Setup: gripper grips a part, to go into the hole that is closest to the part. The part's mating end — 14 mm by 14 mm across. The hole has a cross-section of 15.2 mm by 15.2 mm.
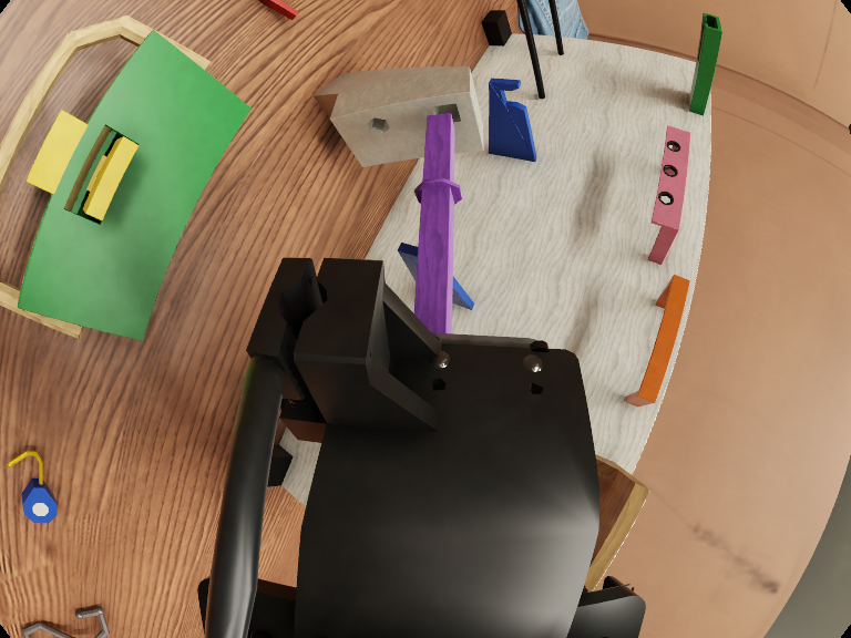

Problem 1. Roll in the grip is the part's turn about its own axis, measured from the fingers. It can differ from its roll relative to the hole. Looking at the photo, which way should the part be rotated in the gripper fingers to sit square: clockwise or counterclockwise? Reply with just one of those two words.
clockwise
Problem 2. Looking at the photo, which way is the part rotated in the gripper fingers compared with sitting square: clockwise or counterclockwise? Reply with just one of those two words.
counterclockwise
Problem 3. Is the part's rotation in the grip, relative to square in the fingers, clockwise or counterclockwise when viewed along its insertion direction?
Counterclockwise
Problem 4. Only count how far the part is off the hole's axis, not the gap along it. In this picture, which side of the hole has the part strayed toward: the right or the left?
It has strayed toward the left.
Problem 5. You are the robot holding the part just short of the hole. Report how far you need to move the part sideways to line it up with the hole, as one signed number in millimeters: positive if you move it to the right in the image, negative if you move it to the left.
+2.8 mm
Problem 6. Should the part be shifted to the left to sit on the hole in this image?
No
